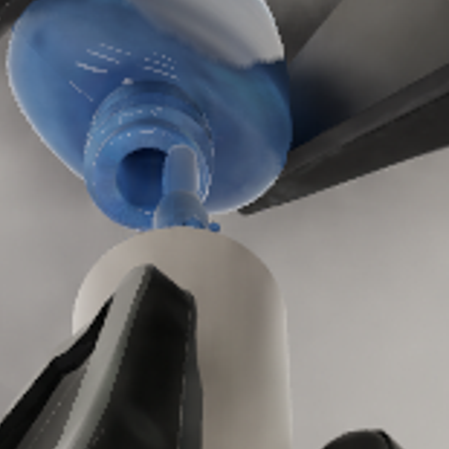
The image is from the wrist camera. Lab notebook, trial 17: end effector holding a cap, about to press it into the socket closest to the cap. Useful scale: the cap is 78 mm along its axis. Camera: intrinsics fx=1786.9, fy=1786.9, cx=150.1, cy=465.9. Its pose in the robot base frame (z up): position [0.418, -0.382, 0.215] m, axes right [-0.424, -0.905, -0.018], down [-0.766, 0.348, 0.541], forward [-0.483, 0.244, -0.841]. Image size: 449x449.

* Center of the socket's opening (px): (148, 179)
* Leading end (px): (181, 151)
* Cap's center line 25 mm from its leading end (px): (180, 269)
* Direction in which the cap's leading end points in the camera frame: [0.02, -0.54, 0.84]
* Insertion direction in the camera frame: [0.02, -0.54, 0.84]
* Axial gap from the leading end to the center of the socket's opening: 1.7 mm
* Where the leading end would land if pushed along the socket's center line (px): (181, 144)
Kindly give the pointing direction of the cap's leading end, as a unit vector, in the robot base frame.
[0.00, 0.00, -1.00]
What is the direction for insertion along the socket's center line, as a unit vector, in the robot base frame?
[0.00, 0.00, -1.00]
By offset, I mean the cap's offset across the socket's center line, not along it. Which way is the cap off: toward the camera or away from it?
Toward the camera, 3.6 mm.
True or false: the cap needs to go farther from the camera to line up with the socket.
True
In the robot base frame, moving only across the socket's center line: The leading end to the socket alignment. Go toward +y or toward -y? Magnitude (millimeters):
+y, 4.4 mm
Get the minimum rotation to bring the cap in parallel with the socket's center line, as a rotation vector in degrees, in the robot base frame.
[0, 0, 0]
